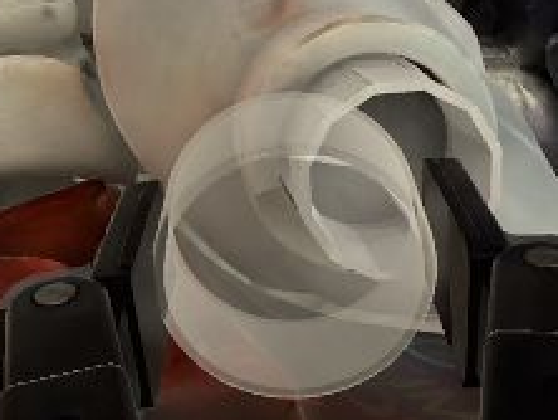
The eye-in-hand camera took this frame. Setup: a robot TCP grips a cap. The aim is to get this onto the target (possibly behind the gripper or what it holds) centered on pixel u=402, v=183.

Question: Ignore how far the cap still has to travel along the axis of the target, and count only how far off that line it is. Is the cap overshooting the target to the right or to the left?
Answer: left

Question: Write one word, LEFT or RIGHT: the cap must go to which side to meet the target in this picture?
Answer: RIGHT

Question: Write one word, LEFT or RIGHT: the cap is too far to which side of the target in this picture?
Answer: LEFT

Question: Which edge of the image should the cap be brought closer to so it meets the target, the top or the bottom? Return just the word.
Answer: top

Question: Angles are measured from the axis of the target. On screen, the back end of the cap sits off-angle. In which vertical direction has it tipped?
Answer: Down

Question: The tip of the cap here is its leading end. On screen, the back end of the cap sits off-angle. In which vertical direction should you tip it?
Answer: Up

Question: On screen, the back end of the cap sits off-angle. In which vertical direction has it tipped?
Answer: Down

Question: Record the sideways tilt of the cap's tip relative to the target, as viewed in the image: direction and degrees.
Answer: Right, 5°

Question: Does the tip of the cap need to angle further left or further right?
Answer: Further left
